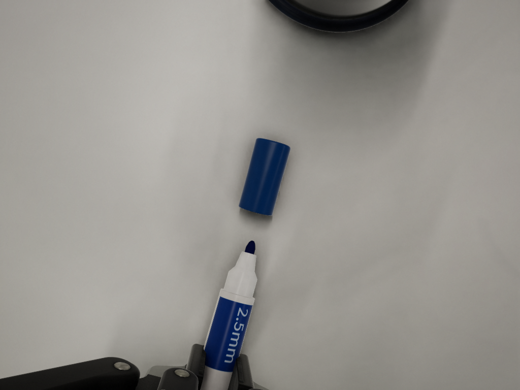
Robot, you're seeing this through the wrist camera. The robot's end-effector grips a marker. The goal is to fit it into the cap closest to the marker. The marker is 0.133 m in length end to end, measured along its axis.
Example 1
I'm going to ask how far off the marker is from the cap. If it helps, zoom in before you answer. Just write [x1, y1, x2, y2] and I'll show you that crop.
[200, 180, 350, 330]
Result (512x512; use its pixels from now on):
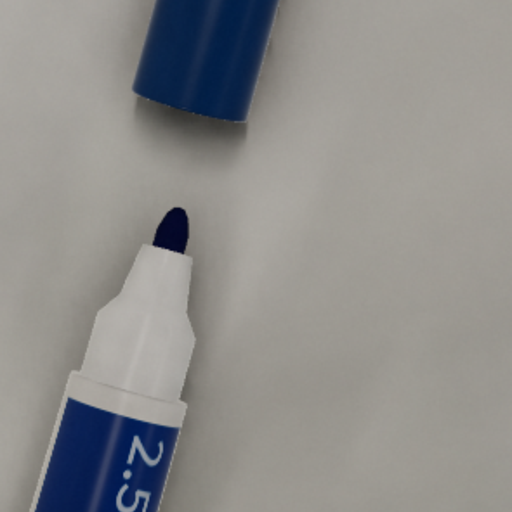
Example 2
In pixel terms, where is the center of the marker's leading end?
(180, 206)
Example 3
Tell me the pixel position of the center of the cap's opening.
(188, 106)
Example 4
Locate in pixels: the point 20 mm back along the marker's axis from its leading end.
(137, 356)
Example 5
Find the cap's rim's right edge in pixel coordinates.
(238, 119)
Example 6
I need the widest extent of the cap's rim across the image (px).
102
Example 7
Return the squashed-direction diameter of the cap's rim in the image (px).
9
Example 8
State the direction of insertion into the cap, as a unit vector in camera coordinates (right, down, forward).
[0.26, -0.96, -0.05]
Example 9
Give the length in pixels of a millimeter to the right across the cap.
7.4
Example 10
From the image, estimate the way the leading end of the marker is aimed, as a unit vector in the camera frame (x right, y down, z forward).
[0.27, -0.94, 0.20]
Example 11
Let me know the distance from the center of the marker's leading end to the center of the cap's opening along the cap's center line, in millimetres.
12.9
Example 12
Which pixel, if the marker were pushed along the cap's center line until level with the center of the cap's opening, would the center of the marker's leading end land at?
(205, 113)
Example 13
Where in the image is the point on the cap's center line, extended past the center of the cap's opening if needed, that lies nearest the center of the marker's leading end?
(163, 197)
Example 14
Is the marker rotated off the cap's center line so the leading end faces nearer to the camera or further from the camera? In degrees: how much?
14 degrees further
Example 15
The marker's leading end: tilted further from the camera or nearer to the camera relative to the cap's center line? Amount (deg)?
14 degrees further
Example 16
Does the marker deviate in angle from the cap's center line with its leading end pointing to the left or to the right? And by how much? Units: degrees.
1 degree right
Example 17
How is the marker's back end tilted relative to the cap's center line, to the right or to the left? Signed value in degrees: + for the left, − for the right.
+1
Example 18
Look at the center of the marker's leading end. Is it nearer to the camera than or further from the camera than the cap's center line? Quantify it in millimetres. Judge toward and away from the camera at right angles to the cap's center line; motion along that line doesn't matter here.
Unclear from this view: probably between 5.0 mm nearer and 6.0 mm further. I'd look again from closer, or from another side.
